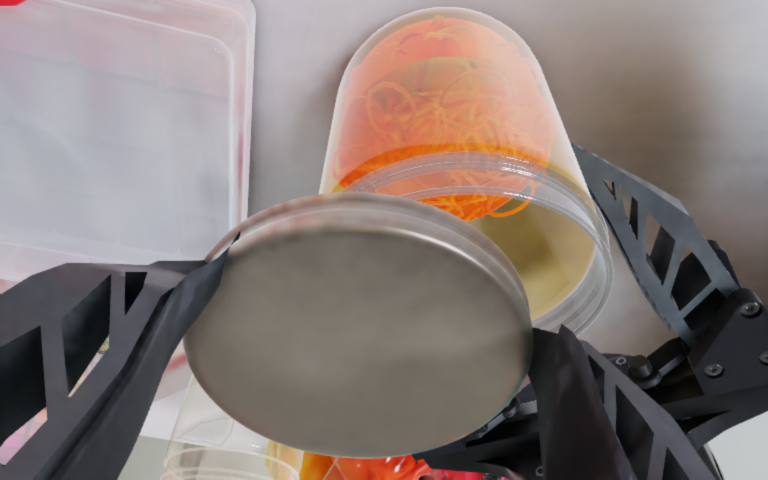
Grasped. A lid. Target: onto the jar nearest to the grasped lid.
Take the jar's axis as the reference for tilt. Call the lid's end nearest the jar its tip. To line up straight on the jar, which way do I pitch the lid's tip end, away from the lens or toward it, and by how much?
Toward the lens, 11°
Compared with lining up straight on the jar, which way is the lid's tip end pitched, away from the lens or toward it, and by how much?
Away from the lens, 11°
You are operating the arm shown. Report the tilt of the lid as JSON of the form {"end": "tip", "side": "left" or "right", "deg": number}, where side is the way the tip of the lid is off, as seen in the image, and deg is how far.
{"end": "tip", "side": "left", "deg": 2}
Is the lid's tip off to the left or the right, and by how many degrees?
The left, 2°
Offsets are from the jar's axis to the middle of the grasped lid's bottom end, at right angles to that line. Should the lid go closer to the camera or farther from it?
Farther
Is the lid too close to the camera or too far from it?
Too close
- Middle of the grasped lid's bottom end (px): (360, 334)
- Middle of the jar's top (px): (454, 303)
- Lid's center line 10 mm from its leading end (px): (357, 366)
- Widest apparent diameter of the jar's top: 309 px
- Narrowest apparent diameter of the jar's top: 187 px
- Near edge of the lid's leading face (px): (346, 189)
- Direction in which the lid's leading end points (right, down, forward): [0.01, -0.58, 0.81]
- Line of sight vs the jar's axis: 54°
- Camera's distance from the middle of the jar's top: 13.4 cm
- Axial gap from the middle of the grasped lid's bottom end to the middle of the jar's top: 12.0 mm
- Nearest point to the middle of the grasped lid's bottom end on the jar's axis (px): (458, 342)
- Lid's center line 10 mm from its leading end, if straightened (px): (357, 370)
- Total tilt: 11°
